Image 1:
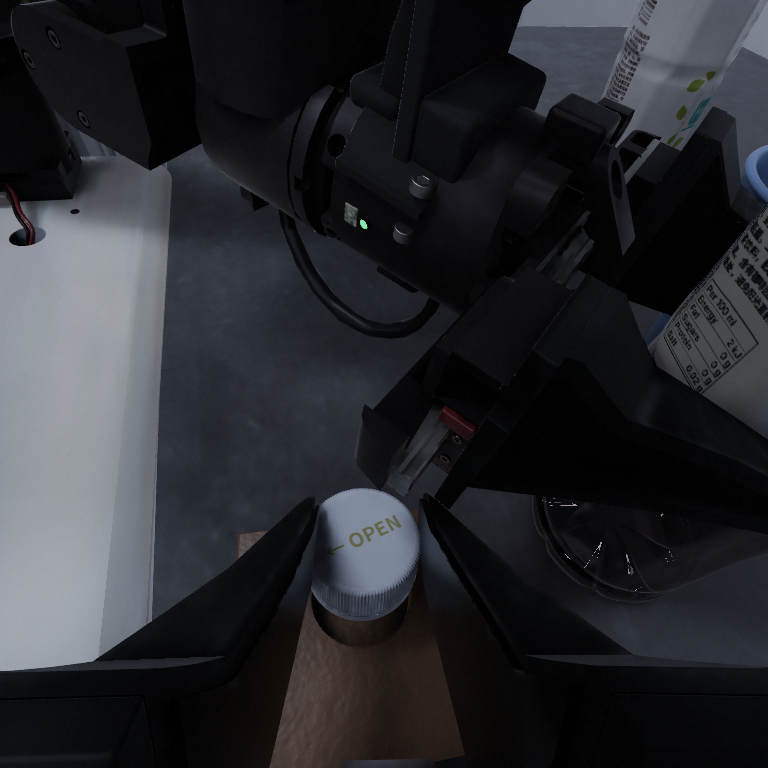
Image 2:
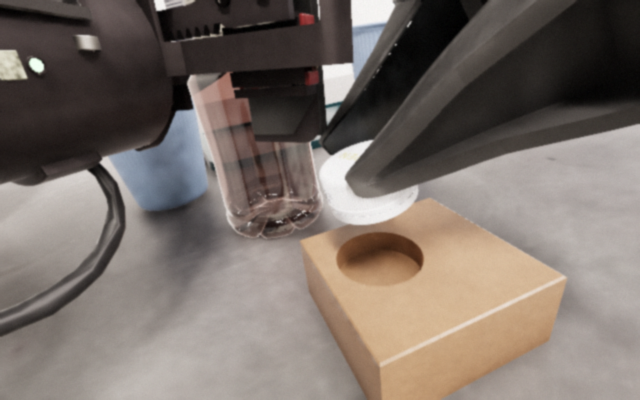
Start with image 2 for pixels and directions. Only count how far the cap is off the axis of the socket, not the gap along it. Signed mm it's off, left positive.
0.8 mm

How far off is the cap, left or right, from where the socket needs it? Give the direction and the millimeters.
0.8 mm left

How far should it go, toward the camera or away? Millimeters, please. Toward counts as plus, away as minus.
-0.8 mm

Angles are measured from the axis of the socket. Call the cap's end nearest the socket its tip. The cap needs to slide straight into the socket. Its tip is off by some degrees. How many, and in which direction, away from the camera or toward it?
4 degrees, away from the camera.

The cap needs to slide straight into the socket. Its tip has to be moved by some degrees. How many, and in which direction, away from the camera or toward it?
4 degrees, toward the camera.

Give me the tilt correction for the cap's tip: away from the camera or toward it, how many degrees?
Toward the camera, 4°

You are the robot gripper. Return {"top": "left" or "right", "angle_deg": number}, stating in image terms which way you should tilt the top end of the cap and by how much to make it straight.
{"top": "right", "angle_deg": 11}
